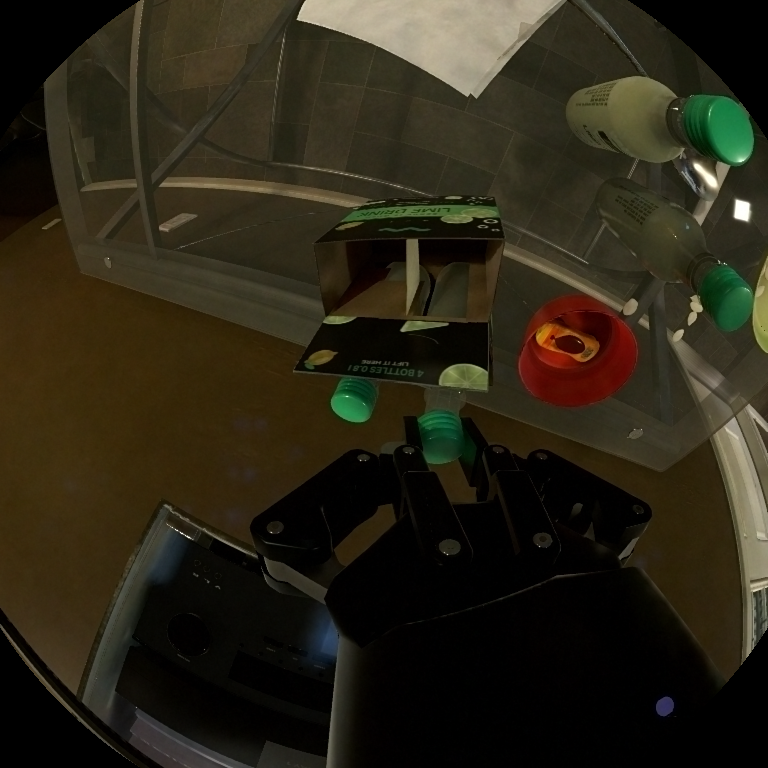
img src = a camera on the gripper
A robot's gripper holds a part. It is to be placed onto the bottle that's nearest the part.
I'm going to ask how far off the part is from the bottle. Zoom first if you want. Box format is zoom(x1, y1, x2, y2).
zoom(380, 360, 480, 460)
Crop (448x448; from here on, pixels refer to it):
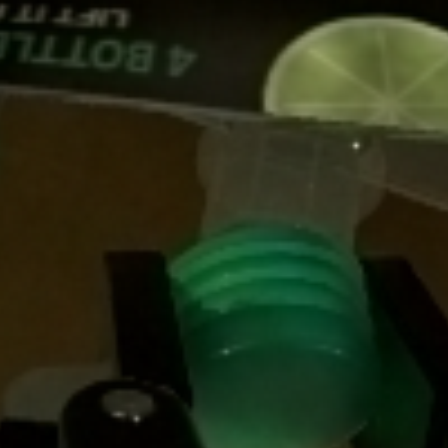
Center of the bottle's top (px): x=274, y=261
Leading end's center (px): x=258, y=294
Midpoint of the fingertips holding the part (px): x=252, y=323
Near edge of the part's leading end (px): x=270, y=221
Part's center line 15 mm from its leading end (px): x=271, y=396
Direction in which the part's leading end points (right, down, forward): [0.01, -0.69, 0.73]
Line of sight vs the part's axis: 52°
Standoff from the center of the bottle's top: 8.6 mm
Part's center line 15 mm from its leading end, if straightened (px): x=237, y=398
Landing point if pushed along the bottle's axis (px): x=269, y=238
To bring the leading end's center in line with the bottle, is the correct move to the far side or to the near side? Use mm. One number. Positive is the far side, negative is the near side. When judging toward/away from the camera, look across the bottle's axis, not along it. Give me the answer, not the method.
+4.5
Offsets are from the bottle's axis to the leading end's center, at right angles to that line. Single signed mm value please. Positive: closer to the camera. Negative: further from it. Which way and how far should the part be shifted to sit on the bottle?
-4.5
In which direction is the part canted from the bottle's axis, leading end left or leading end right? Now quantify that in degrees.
Left, 14°
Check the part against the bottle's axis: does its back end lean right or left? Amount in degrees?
Right, 14°
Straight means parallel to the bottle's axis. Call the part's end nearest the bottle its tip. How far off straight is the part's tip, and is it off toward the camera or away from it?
4°, away from the camera
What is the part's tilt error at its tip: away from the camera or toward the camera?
The tip is off by 4° away from the camera.
